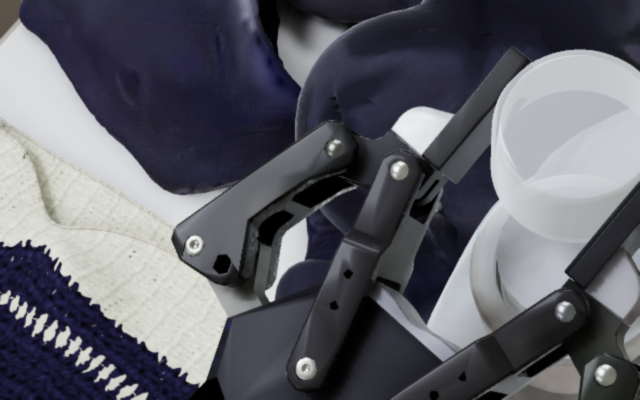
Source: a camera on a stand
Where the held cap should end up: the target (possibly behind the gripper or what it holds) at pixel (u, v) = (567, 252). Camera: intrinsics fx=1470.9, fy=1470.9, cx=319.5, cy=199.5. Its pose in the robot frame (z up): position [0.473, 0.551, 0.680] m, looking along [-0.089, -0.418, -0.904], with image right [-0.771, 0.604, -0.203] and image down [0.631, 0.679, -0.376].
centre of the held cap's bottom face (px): (576, 163)
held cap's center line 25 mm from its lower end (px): (577, 126)
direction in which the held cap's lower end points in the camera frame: [0.14, 0.36, 0.92]
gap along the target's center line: 20.6 mm
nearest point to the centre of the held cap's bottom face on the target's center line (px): (564, 225)
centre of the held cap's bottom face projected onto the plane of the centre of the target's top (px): (579, 192)
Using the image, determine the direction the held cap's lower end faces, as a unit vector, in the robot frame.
[0.04, -0.06, -1.00]
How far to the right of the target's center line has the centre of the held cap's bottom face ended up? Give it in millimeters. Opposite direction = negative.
5.3
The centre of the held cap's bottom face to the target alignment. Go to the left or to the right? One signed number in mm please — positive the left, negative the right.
5.3
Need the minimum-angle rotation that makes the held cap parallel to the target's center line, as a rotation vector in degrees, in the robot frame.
[3, 2, 0]
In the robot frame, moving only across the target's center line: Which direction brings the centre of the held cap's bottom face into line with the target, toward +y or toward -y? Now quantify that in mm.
+y, 11.3 mm
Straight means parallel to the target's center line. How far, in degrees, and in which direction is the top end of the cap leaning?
4° to the right
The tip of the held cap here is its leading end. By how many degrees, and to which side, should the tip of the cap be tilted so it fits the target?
4° to the right
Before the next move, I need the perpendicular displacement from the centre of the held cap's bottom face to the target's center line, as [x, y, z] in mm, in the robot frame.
[14.4, 11.3, 0.0]
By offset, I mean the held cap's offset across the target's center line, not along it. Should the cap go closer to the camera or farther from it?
Closer
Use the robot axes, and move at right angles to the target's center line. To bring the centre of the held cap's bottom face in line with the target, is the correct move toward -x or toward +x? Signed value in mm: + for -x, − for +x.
-14.4
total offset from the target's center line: 18.3 mm
